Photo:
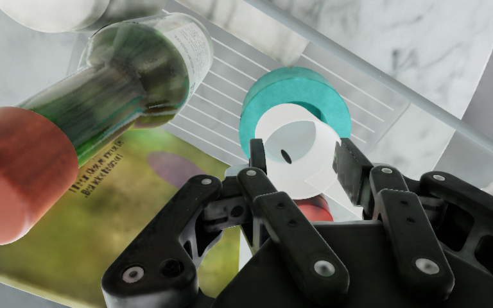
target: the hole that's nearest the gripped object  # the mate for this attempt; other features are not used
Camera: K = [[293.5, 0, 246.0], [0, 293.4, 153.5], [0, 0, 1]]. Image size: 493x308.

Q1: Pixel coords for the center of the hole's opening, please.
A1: (294, 133)
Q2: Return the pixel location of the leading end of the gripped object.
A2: (286, 134)
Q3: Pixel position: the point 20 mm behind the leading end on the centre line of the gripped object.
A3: (291, 143)
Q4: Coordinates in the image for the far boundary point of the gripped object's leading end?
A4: (292, 162)
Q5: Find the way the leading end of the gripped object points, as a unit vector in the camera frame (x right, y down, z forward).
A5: [-0.03, -0.35, 0.94]
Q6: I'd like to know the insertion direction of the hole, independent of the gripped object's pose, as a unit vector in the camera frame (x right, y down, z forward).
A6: [0.04, -0.47, 0.88]
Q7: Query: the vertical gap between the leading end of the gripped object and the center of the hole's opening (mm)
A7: 3
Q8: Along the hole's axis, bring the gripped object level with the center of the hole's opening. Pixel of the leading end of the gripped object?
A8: (285, 132)
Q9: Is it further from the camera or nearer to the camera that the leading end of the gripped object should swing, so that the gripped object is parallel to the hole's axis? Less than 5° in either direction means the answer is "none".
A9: Nearer
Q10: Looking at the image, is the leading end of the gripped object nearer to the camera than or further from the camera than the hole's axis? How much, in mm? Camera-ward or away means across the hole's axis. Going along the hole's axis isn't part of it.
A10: 2 mm nearer
